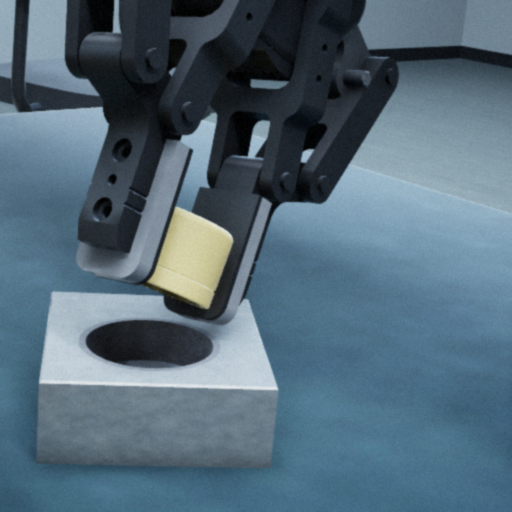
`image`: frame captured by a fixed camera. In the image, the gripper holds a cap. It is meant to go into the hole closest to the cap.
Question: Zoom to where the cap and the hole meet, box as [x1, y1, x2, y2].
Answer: [20, 170, 290, 440]
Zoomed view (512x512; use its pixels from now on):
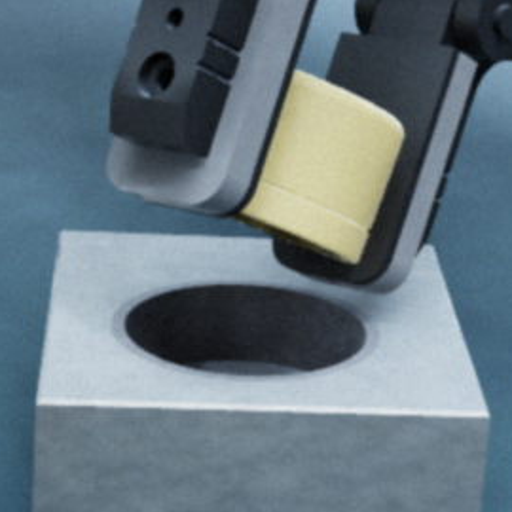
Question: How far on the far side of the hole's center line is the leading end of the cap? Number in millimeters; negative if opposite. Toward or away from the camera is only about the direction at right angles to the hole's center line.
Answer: -1
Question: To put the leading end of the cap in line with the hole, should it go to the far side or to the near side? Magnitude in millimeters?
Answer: far side, 1 mm
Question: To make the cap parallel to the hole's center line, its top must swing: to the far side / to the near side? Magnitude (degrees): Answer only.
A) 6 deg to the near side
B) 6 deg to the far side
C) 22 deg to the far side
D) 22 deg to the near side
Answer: D
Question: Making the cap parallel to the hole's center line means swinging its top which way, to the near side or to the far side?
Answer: near side
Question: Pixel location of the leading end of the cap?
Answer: (252, 222)
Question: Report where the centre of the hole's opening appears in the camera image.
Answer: (246, 327)
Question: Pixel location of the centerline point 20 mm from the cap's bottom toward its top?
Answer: (305, 93)
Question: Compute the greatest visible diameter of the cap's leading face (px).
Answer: 225 px
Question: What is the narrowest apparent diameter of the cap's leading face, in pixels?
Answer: 11 px
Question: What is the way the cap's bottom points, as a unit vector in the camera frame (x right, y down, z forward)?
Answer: [-0.37, 0.92, -0.10]
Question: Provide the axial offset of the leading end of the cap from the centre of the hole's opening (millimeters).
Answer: 16 mm
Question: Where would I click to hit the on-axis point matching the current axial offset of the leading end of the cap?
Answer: (253, 221)
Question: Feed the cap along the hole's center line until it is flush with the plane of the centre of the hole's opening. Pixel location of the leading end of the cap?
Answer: (246, 329)
